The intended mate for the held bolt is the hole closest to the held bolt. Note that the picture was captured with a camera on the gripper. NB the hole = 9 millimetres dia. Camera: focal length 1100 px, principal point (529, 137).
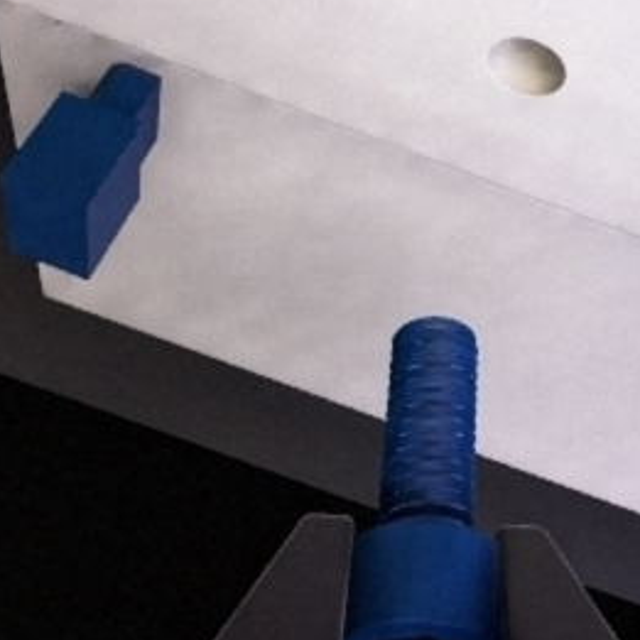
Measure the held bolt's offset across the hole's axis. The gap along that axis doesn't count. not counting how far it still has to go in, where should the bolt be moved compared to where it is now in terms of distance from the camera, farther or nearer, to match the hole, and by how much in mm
nearer, 2 mm
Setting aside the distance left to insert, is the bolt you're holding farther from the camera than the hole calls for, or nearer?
Farther
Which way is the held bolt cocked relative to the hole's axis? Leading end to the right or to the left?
left
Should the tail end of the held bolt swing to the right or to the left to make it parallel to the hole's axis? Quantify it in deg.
left, 13.9°
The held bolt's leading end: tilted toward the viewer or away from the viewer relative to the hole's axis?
away
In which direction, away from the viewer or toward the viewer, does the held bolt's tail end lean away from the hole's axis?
toward
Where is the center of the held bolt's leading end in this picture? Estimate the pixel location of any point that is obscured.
(435, 341)
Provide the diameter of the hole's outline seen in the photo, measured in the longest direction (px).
79 px
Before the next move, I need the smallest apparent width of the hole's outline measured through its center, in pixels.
54 px
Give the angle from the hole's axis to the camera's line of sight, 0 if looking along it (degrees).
47.1°
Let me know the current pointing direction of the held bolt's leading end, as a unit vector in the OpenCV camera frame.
[-0.02, -0.71, 0.70]
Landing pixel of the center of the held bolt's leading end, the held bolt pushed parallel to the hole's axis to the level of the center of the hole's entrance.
(529, 80)
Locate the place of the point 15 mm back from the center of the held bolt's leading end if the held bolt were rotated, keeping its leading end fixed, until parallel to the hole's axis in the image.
(382, 490)
